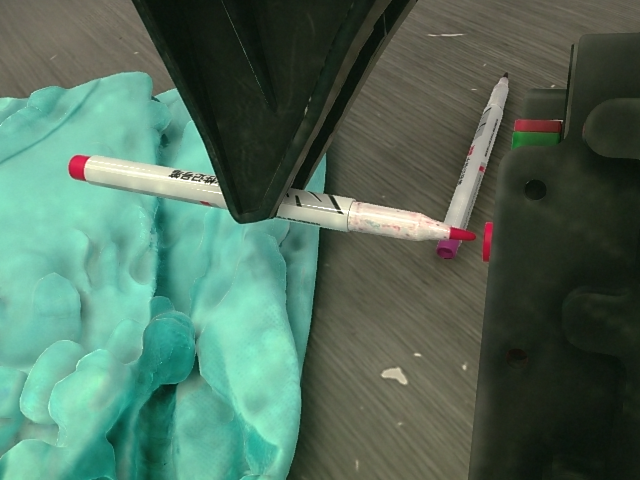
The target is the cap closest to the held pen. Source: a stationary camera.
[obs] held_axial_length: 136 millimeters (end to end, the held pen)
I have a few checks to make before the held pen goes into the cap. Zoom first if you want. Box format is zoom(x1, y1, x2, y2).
zoom(380, 190, 510, 320)
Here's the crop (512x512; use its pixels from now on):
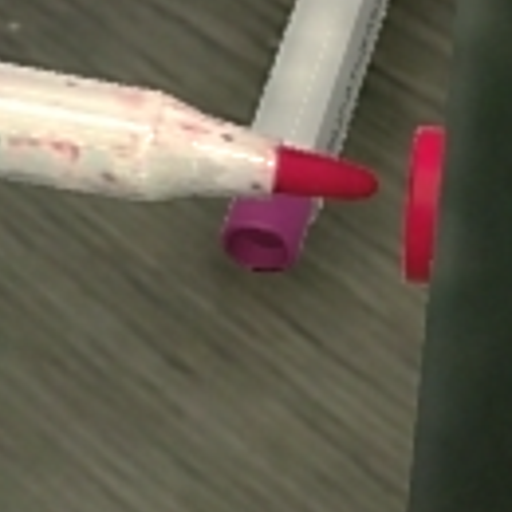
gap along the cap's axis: 0.26 cm
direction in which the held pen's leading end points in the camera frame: [0.94, 0.18, -0.29]
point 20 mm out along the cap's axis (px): (120, 179)
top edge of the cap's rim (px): (416, 138)
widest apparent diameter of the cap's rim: 133 px
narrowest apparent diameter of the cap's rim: 6 px
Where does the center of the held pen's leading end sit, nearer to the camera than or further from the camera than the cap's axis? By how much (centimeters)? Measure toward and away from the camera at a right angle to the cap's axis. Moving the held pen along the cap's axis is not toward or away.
Can't tell exactly from this view: probably between 0.10 cm nearer and 2.40 cm further. A closer look or another angle would help.
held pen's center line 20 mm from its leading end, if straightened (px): (97, 163)
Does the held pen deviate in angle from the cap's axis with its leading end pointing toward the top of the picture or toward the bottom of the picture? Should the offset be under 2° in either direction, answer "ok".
down
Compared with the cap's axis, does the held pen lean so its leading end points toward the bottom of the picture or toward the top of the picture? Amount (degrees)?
down, 5°
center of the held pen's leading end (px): (377, 186)
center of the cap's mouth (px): (410, 205)
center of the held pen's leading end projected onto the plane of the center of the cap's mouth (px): (415, 190)
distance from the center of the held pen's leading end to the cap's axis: 0.49 cm
